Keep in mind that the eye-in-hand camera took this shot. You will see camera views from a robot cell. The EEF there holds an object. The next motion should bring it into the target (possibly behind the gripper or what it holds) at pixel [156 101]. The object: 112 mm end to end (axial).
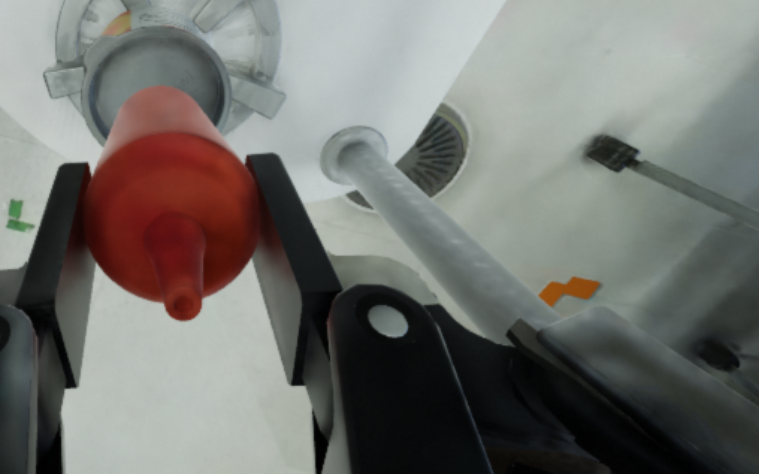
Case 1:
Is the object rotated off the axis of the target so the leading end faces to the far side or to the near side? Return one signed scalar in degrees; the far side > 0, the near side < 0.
13.3
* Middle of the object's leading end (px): (159, 130)
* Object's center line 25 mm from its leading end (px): (162, 146)
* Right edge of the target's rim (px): (223, 95)
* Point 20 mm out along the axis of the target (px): (158, 119)
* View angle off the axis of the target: 21.5°
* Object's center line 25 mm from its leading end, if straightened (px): (162, 163)
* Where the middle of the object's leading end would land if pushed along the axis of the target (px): (157, 101)
